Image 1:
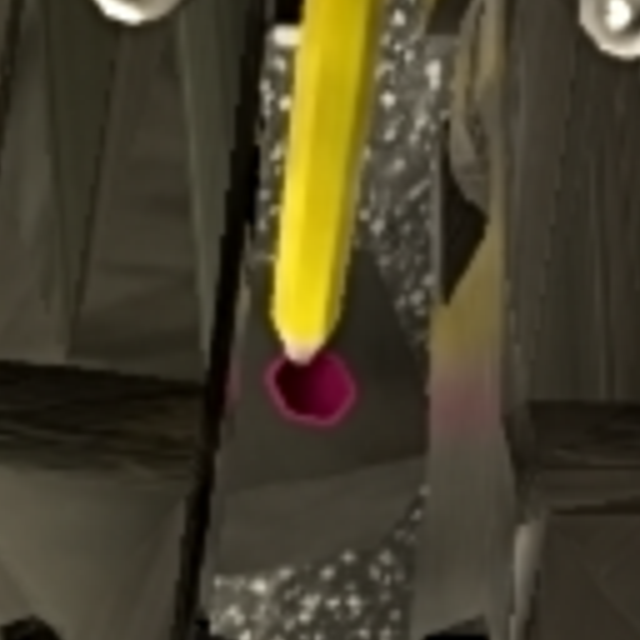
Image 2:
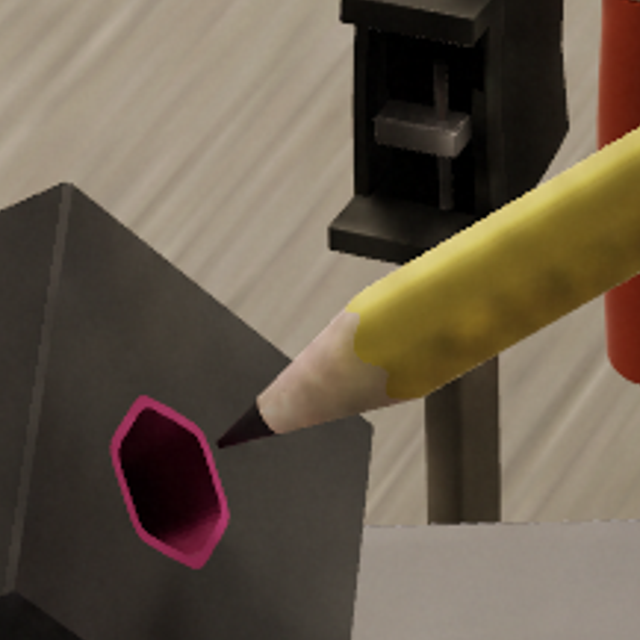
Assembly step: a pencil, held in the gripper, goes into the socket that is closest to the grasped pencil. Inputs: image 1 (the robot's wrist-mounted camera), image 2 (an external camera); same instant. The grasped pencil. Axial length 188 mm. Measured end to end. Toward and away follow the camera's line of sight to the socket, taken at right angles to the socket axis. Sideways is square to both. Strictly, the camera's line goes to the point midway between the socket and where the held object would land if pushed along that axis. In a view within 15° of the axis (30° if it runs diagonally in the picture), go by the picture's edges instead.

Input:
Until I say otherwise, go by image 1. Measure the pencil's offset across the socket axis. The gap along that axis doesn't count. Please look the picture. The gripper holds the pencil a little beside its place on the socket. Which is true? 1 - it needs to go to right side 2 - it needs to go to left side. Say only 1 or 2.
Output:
1
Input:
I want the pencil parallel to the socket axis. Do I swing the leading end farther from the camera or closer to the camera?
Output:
closer
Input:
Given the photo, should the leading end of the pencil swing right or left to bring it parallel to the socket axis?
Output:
left
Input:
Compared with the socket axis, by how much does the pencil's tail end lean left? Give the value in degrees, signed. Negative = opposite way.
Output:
10.9
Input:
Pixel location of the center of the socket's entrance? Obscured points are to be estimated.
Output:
[311, 385]
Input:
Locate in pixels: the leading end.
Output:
[298, 369]
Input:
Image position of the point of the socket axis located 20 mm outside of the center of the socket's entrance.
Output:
[365, 296]
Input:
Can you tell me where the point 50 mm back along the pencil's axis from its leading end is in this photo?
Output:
[332, 107]
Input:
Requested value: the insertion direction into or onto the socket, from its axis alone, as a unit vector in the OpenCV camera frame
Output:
[-0.24, 0.68, 0.69]
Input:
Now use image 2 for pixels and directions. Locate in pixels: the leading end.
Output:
[218, 444]
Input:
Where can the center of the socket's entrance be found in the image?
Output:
[170, 482]
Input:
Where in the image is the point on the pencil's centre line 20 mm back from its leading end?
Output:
[490, 286]
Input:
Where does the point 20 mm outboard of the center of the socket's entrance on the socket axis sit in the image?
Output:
[432, 377]
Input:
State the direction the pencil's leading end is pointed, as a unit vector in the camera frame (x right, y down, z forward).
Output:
[-0.80, 0.41, 0.43]
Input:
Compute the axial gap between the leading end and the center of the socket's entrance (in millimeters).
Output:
2.7 mm
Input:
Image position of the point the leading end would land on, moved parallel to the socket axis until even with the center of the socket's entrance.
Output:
[184, 458]
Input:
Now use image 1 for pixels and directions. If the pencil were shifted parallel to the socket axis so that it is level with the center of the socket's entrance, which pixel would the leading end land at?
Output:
[291, 381]
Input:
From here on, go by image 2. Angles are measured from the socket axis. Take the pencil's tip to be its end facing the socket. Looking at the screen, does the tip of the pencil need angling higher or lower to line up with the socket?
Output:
Higher
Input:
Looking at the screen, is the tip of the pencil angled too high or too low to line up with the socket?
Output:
Too low
